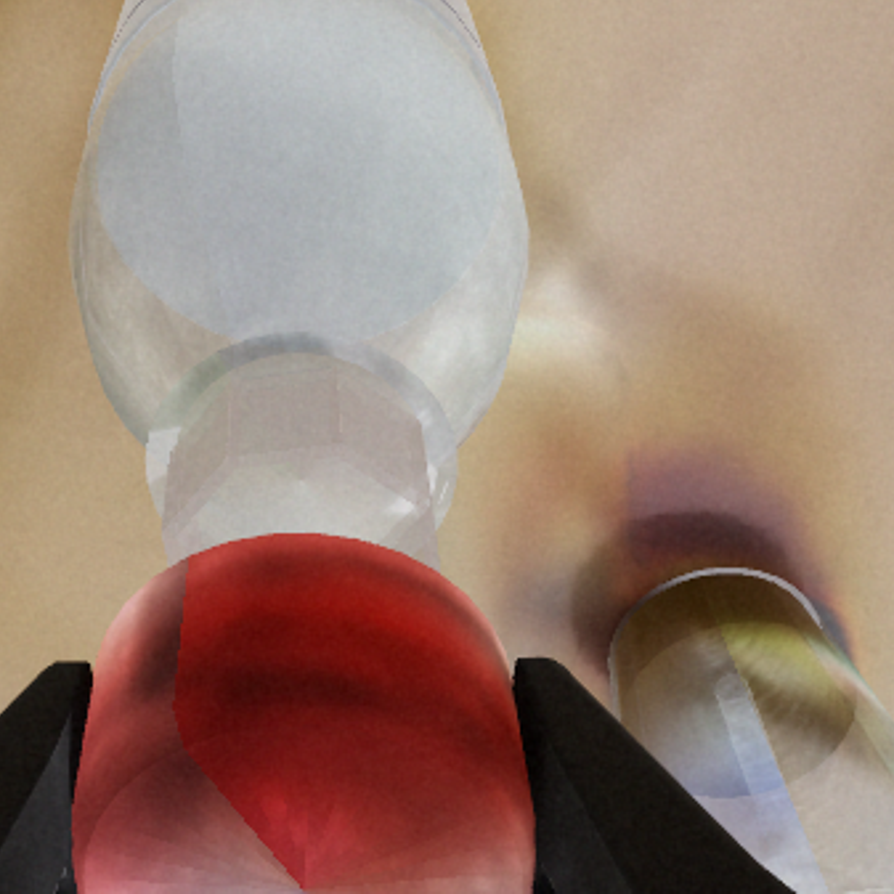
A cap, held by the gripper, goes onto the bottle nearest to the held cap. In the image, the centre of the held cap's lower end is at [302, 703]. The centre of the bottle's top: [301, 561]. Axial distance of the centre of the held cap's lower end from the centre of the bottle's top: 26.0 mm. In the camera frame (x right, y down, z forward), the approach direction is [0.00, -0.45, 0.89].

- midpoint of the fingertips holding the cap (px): [303, 726]
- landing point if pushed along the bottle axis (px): [298, 499]

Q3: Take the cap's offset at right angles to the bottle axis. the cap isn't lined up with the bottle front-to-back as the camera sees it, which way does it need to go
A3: back, away from the camera

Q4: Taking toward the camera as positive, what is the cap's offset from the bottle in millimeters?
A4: 7 mm

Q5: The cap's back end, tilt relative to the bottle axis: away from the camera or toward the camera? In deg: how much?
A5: 0°
